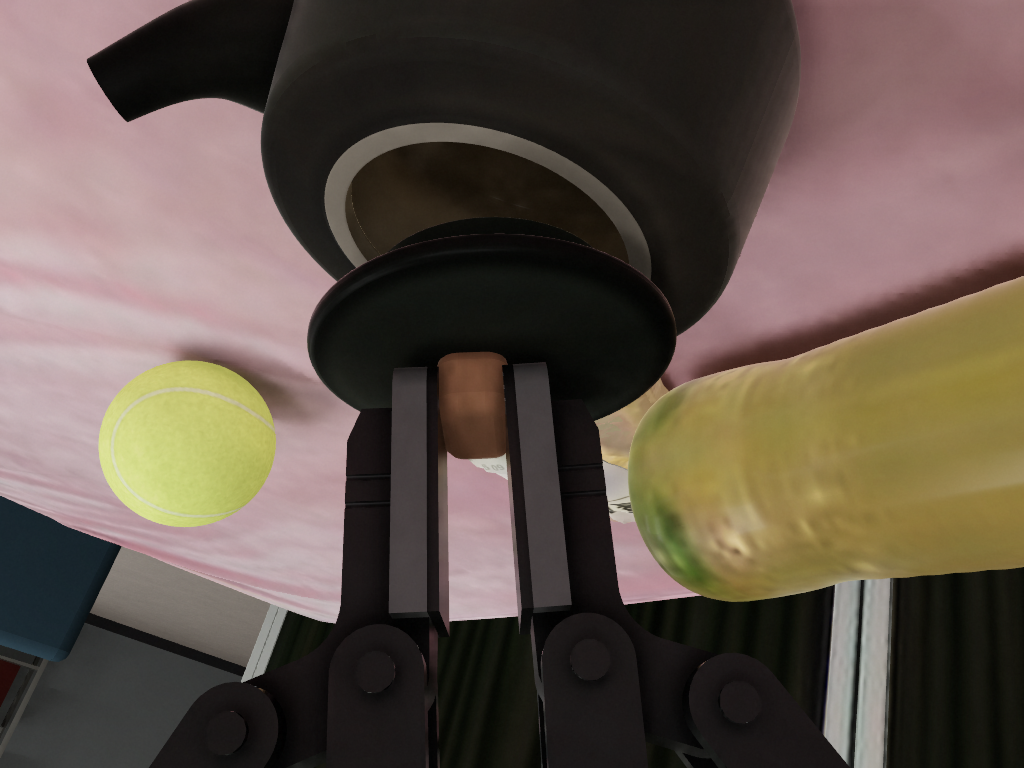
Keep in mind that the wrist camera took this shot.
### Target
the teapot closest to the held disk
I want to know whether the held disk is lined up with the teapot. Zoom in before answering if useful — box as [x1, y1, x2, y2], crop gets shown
[260, 20, 770, 530]
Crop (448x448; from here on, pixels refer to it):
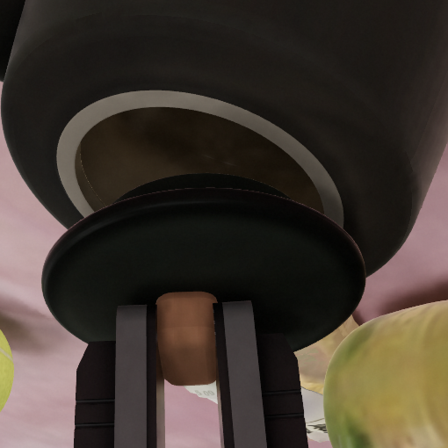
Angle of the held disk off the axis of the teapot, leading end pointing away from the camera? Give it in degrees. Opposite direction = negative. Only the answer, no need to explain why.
3
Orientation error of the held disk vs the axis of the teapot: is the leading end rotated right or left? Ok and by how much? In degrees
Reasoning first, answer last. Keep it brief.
Leading end at [203, 242]
20 mm back along its center line: [205, 331]
If it were straight, that would be at [176, 329]
The difference has a component of 28.9 px right
At about 5.45 px/mm, that's 28.9 / 5.45 = 5.3 mm
Its tail end leans asin(5.3 / 20) = 15° that way, so its leading end points left
So: left, 15°
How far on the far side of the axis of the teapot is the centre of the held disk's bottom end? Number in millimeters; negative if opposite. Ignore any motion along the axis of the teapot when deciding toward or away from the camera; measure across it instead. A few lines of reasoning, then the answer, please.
Leading end at [203, 242], teapot at [197, 203]
Gap along the axis ≈ 7.0 mm
Pushed straight in, it lands at [212, 214]
Its miss has a component of 5.6 px away from the camera
Scale that way ≈ 2.95 px/mm
Offset = 5.6 / 2.95 = 1.9 mm
So: 1.9
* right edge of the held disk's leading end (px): [305, 252]
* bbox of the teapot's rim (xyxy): [75, 107, 324, 276]
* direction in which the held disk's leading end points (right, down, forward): [-0.03, -0.87, 0.49]
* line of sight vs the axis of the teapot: 54°
